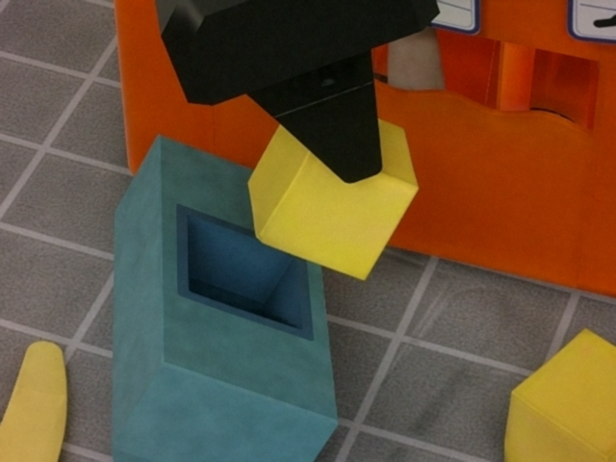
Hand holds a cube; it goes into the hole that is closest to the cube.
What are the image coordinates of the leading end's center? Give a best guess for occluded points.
(304, 232)

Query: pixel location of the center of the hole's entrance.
(243, 271)

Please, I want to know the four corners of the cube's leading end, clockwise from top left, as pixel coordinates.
(245, 182), (350, 222), (365, 283), (255, 241)

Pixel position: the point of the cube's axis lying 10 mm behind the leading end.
(320, 203)

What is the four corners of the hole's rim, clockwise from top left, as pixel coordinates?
(186, 213), (295, 253), (303, 331), (188, 291)

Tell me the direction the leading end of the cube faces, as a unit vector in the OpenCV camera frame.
[-0.44, 0.81, 0.40]

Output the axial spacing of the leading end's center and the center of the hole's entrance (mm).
20.2

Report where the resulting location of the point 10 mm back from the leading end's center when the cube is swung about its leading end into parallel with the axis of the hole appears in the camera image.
(320, 206)

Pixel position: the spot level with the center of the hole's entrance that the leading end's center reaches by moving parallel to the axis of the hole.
(273, 282)

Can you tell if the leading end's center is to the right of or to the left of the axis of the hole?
Right

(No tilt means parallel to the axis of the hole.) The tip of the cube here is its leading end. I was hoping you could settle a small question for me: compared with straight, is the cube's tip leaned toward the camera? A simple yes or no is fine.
Yes

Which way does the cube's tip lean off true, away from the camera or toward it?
Toward

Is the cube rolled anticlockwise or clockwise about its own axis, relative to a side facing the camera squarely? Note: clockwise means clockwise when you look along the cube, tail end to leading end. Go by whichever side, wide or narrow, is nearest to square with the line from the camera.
Anticlockwise

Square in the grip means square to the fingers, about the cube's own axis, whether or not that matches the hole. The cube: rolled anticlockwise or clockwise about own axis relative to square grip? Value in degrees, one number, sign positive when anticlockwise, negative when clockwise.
-2

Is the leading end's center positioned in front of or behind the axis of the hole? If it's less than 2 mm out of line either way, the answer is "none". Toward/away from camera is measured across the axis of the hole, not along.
Behind

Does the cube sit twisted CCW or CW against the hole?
It sits twisted 2° CW.
